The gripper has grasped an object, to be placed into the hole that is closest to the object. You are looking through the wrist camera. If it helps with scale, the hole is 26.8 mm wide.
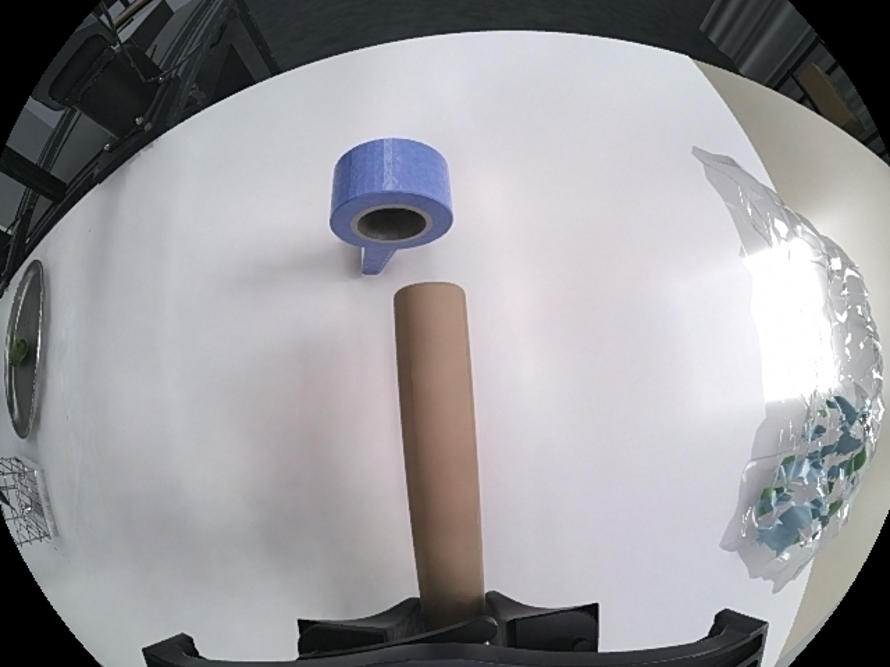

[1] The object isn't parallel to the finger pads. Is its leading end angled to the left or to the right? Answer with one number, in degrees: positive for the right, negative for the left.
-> 0

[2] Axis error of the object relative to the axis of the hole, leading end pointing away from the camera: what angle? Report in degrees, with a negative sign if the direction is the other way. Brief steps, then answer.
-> If it were straight, the object would be seen about 73° from end-on
It's seen about 75° from end-on
Its rear end leans 75 - 73 = 2° further from the camera, so its leading end points nearer to the camera
So: -2

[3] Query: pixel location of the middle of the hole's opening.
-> [391, 225]

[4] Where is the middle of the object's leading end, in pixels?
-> [429, 289]

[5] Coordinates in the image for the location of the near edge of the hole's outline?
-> [389, 207]

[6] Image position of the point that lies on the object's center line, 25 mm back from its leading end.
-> [433, 359]

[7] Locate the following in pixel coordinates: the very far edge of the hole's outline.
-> [393, 240]

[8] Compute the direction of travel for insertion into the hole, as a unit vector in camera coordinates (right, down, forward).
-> [-0.07, -0.99, 0.15]

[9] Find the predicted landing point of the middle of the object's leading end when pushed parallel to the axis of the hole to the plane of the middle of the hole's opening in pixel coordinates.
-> [424, 223]

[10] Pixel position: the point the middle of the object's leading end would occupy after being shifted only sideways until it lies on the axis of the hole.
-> [393, 292]
